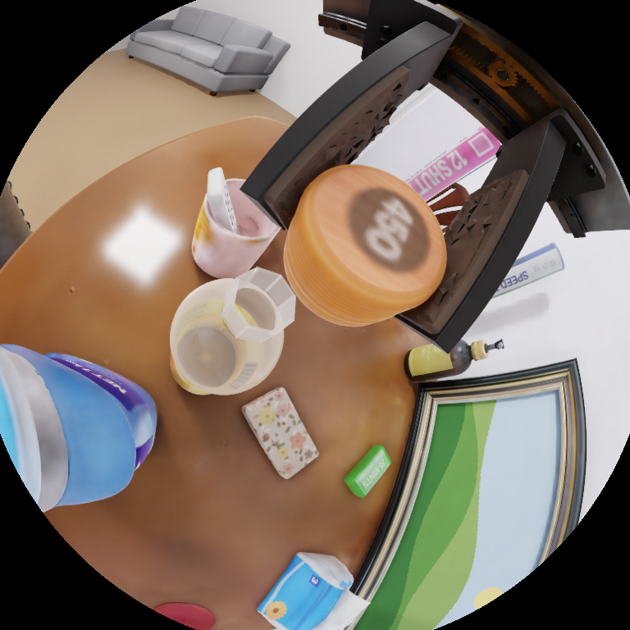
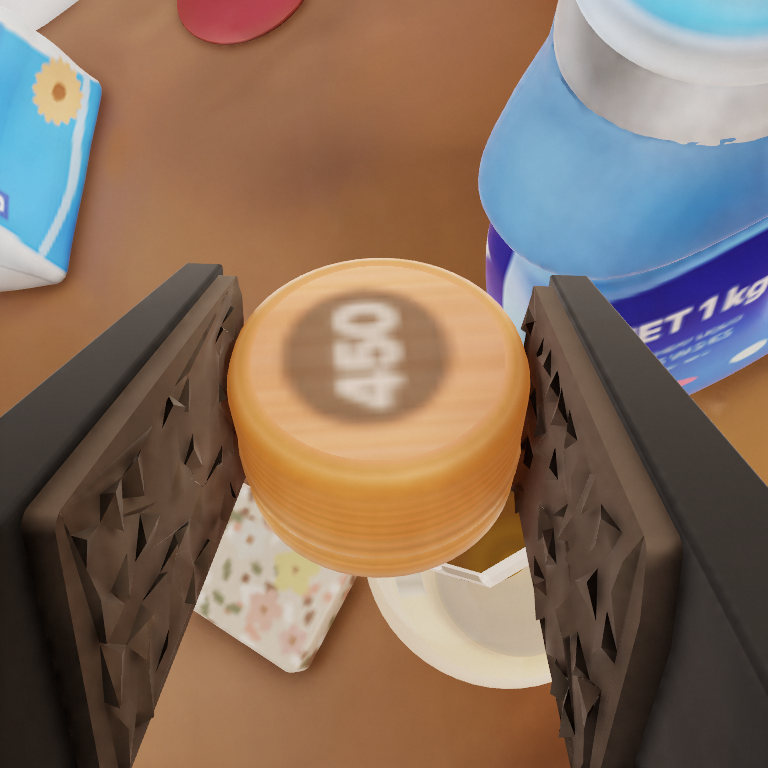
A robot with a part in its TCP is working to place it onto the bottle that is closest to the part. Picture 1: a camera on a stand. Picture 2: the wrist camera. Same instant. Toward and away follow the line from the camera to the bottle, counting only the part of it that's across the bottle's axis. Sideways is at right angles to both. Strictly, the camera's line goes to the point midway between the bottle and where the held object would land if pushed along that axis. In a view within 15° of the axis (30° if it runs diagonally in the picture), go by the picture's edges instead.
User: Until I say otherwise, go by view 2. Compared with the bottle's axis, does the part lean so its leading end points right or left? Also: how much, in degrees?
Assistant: Left, 11°
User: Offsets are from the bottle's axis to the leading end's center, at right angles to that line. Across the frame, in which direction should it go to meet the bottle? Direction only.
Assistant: right
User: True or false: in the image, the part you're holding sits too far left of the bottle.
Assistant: True
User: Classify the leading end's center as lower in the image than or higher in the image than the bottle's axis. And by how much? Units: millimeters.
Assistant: Lower, 0.3 mm
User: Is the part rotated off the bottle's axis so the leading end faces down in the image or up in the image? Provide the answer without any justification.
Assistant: Down
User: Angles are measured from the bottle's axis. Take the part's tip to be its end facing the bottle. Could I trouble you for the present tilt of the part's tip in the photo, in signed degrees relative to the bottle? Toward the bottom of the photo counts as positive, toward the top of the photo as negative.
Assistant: +19°
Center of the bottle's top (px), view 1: [265, 299]
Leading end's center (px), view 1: [348, 261]
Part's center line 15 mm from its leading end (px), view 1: [377, 232]
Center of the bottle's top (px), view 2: [470, 500]
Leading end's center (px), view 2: [381, 454]
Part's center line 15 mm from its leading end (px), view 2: [378, 376]
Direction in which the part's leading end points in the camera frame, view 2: [0.01, 0.62, 0.79]
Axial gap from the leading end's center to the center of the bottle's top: 37.7 mm
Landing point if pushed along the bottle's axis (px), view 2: [431, 504]
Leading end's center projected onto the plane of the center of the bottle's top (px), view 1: [279, 310]
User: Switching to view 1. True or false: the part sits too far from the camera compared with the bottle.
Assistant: True
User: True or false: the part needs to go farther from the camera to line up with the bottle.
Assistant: False
